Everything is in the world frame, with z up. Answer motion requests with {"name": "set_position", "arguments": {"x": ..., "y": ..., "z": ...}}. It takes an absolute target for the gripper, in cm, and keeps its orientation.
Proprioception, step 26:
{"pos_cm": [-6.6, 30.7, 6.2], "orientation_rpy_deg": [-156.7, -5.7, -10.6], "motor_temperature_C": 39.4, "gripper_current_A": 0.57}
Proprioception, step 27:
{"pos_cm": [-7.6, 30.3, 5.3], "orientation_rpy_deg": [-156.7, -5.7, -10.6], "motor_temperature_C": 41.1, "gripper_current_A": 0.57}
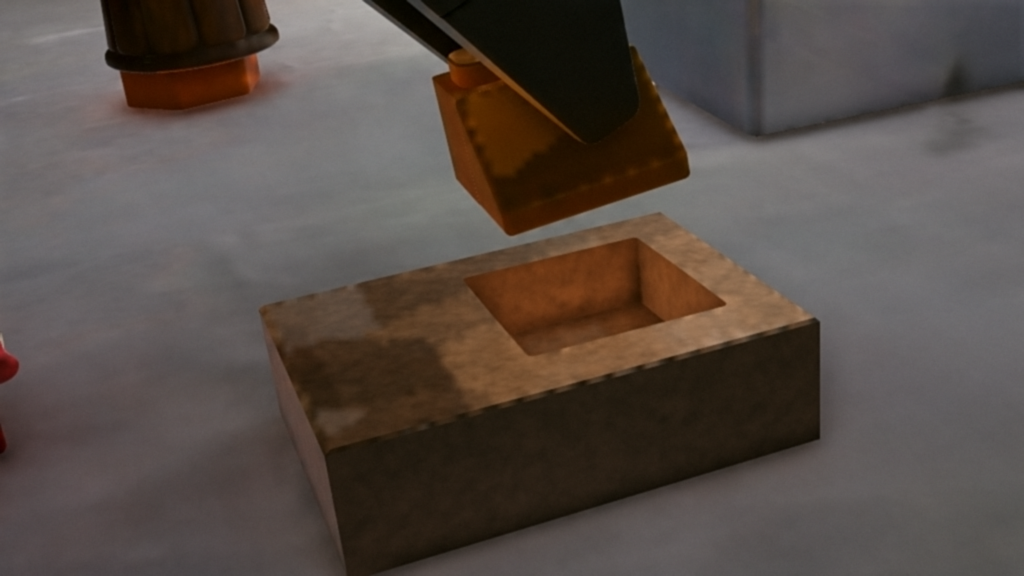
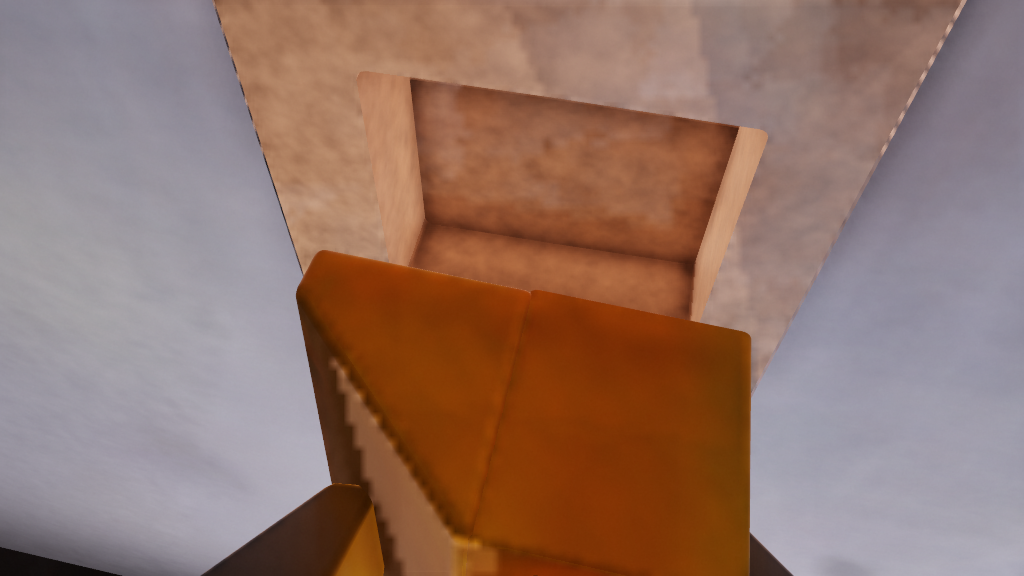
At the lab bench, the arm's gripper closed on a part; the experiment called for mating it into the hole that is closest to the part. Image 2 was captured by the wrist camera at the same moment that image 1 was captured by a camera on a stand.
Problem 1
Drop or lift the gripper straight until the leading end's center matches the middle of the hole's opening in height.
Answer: {"name": "set_position", "arguments": {"x": -7.6, "y": 30.3, "z": 3.2}}

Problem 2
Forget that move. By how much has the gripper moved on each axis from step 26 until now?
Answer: [-1.0, -0.4, -0.9]

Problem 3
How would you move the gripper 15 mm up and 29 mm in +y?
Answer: {"name": "set_position", "arguments": {"x": -7.6, "y": 33.2, "z": 6.8}}
